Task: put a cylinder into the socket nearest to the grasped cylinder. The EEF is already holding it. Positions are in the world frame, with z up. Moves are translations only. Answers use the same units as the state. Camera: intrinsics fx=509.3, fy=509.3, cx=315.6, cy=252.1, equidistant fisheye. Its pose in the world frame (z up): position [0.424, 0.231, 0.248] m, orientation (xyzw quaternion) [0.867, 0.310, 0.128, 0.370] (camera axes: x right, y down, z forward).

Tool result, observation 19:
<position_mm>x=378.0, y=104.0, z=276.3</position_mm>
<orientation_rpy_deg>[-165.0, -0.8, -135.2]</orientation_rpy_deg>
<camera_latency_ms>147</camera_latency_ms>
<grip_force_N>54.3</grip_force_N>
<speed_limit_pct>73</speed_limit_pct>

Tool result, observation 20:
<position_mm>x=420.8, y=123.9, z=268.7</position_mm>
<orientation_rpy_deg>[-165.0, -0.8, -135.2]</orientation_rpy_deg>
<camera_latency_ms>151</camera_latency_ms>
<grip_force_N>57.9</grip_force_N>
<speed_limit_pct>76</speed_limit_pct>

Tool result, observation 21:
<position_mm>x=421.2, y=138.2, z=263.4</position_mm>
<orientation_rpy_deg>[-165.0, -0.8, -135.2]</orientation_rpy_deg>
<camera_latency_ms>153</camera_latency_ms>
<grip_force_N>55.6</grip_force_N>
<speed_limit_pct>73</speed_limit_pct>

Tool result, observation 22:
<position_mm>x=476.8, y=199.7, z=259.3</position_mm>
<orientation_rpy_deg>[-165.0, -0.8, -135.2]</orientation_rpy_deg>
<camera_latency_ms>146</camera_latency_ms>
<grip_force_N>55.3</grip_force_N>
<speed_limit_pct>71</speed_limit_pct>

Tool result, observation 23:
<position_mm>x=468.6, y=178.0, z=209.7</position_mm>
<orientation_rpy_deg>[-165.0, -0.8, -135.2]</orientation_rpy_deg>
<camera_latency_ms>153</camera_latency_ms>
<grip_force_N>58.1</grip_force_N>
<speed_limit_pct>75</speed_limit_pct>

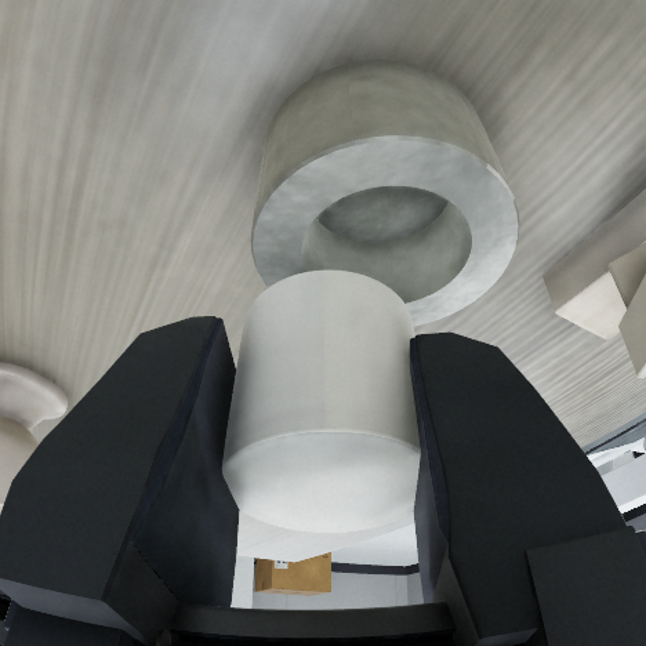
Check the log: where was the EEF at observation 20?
x=420.8, y=123.9, z=268.7
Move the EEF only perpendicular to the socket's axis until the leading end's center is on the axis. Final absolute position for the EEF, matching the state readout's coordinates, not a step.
x=471.9, y=190.5, z=209.7
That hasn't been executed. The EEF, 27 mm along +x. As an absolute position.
x=495.6, y=178.0, z=209.7
